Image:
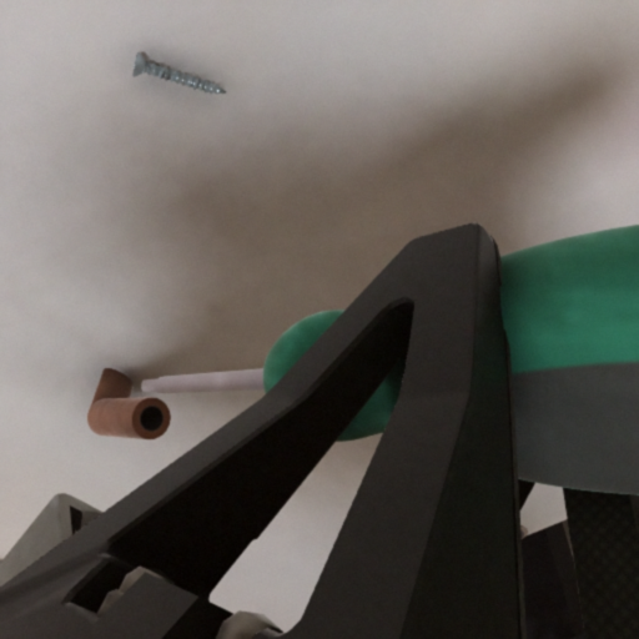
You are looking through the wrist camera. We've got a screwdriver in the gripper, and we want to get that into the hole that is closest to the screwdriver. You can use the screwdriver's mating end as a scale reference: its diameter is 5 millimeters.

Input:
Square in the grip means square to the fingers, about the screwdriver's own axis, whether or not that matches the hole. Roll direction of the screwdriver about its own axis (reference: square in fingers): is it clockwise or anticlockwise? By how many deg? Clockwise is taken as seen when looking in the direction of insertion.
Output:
30.0° anticlockwise

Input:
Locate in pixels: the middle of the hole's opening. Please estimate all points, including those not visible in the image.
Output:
x=151, y=418

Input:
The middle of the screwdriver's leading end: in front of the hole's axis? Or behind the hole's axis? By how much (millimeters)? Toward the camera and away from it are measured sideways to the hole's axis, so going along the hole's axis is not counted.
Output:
12.2 mm in front

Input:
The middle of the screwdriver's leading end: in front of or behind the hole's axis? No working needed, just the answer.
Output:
in front

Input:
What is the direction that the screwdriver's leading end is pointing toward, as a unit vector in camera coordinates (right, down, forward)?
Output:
[-0.64, 0.11, 0.76]

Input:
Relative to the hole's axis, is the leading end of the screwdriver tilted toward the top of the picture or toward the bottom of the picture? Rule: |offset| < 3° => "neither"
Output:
neither

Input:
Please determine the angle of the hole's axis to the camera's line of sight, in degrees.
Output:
25.7

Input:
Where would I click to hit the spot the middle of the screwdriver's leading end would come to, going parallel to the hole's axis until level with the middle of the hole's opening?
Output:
x=117, y=387

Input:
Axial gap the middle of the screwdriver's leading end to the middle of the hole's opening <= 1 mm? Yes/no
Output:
no

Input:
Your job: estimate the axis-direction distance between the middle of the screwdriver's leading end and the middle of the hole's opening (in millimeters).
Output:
18.5

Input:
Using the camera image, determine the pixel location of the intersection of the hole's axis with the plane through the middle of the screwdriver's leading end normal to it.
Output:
x=177, y=419

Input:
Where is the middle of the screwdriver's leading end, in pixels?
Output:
x=142, y=386

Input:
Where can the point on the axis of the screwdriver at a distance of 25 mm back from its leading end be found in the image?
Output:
x=181, y=383
